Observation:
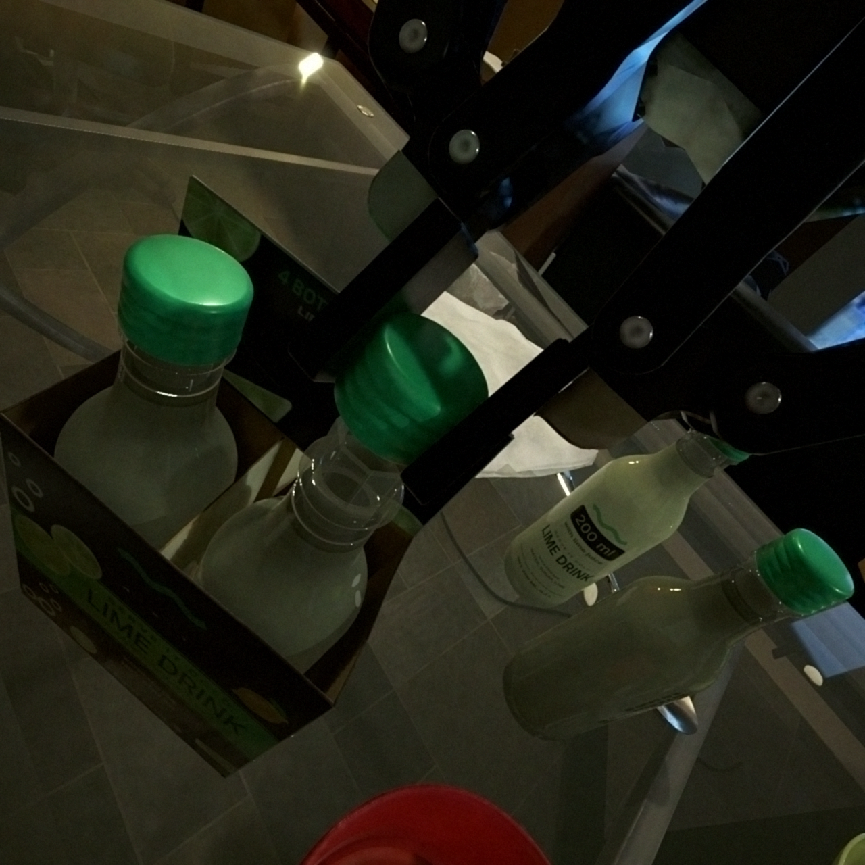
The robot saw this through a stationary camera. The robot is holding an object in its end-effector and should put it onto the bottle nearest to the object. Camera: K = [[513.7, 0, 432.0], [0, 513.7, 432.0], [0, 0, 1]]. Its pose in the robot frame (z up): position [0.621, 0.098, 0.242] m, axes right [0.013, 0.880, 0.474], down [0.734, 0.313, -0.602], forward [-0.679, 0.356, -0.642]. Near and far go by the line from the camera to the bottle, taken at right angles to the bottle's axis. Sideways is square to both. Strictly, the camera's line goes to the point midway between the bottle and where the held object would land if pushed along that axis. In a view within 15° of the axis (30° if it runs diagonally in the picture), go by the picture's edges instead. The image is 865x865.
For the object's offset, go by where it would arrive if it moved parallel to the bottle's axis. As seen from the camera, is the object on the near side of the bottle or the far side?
near
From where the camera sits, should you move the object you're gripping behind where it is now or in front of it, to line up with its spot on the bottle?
Behind
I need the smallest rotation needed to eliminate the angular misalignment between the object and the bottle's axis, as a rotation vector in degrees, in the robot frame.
[7, 0, 0]
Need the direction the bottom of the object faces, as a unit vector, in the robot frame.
[0.00, -0.12, -0.99]
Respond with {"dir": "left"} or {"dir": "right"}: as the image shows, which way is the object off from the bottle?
{"dir": "left"}
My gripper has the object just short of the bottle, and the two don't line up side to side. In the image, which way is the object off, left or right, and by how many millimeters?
Left, 1.5 mm
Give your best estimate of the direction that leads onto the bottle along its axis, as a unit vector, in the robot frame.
[0.00, 0.00, -1.00]
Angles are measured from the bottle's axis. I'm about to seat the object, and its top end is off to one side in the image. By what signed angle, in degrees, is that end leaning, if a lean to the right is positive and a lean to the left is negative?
7°
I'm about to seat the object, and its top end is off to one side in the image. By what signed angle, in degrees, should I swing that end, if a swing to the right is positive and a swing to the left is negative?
-7°
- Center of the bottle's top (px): (380, 440)
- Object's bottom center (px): (389, 413)
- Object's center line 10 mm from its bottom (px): (417, 383)
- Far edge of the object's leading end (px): (410, 383)
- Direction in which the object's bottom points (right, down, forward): [-0.58, 0.56, 0.60]
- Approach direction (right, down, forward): [-0.47, 0.60, 0.64]
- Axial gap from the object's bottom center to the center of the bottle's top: 8.3 mm
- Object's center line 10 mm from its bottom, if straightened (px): (412, 380)
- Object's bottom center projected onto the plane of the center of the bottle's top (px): (373, 437)
